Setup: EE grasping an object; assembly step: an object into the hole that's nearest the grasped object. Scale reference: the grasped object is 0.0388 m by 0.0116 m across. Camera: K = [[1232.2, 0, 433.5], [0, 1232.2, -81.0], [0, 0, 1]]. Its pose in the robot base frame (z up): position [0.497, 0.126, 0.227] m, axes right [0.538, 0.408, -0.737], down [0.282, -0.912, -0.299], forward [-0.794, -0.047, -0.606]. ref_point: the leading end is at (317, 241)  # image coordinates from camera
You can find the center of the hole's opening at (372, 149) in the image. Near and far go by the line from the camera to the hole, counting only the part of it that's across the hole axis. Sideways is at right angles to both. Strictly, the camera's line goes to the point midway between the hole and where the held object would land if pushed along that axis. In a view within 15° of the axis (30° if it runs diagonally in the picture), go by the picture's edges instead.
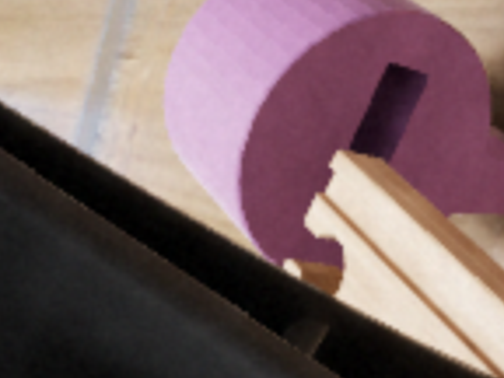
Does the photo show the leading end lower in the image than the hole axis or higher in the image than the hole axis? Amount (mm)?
21.2 mm lower

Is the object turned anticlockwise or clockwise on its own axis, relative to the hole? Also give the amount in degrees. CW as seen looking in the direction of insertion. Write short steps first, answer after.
Across its leading end, its midline runs from (276, 330) to (359, 152)
Matched to the hole, that would run from (275, 330) to (359, 152)
So it's rolled about 1° anticlockwise
Final answer: 1° anticlockwise

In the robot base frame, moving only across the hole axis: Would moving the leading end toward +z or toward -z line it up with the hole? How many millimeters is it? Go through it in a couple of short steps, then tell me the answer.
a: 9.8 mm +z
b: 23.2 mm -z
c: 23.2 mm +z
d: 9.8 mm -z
Move toward the bottom of the picture ≈ -21.2 mm, along [0.00, -0.91, 0.41]
Move away from the viewer ≈ 15.9 mm, along [0.00, -0.41, -0.91]
z: -21.2 × 0.41 + 15.9 × -0.91 = -23.2 mm
Final answer: b

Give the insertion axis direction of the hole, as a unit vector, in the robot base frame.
[-1.00, 0.00, 0.00]

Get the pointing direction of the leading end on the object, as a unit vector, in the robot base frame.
[-1.00, 0.02, 0.01]

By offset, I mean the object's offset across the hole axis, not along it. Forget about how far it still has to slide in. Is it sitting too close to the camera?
Yes

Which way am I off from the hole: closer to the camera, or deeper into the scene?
Closer to the camera.
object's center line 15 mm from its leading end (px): (355, 282)
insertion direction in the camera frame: [-0.54, -0.28, 0.79]
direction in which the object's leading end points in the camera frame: [-0.54, -0.30, 0.78]
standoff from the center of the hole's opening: 24.8 mm
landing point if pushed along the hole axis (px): (263, 183)
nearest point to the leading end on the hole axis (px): (432, 201)
